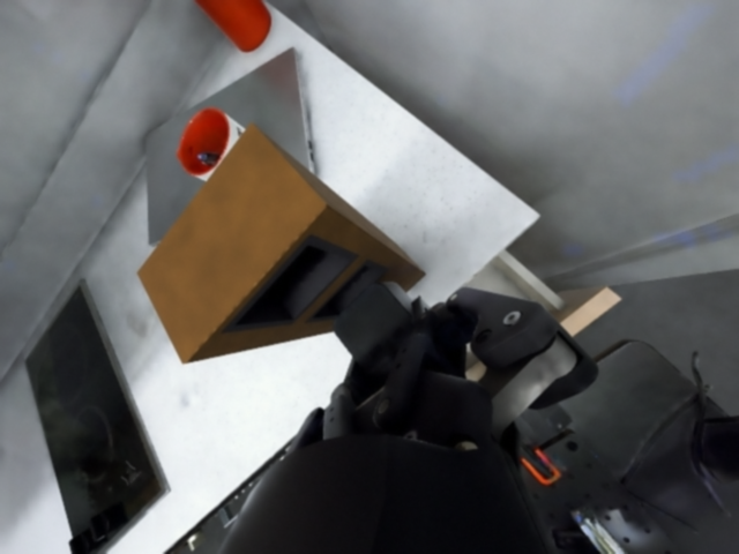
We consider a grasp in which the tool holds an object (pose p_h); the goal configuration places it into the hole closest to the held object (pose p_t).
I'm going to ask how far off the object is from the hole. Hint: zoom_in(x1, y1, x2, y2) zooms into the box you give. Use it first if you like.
zoom_in(280, 230, 430, 380)
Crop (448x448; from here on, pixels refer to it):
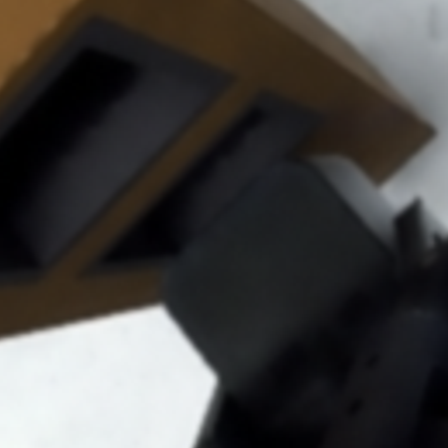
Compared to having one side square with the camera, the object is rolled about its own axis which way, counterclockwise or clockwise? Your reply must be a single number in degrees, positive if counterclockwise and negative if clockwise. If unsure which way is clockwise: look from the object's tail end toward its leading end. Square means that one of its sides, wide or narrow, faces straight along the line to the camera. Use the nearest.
17.9
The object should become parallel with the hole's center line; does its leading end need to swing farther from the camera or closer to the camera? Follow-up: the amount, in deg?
4.5° farther
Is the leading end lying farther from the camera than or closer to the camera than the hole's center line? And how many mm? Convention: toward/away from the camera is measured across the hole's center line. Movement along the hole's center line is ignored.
Can't tell exactly from this view: probably between 3.0 mm farther and 14.0 mm farther. A closer look or another angle would help.
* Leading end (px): (247, 207)
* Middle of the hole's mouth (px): (213, 190)
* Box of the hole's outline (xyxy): [97, 106, 312, 263]
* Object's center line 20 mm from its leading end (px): (300, 270)
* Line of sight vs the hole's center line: 72.3°
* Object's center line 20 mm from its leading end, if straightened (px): (300, 270)
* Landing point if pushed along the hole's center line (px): (231, 187)
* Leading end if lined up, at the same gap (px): (230, 210)
